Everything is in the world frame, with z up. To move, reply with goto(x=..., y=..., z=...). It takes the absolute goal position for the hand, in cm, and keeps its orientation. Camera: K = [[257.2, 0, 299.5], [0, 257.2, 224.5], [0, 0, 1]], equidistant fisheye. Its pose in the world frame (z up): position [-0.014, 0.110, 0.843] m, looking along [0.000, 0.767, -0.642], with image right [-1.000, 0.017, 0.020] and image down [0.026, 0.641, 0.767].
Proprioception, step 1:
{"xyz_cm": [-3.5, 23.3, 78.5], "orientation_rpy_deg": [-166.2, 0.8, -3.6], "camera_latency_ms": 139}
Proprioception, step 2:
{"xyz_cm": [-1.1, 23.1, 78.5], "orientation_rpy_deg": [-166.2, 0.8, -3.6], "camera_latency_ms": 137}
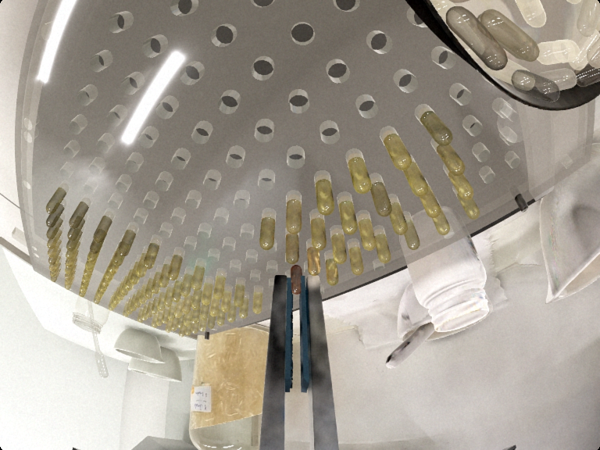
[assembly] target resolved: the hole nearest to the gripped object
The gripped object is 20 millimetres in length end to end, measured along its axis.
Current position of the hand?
[-1.1, 23.1, 78.5]

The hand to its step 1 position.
goto(x=-3.5, y=23.3, z=78.5)

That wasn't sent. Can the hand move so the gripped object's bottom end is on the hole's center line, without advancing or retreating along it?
goto(x=-0.8, y=23.1, z=78.5)
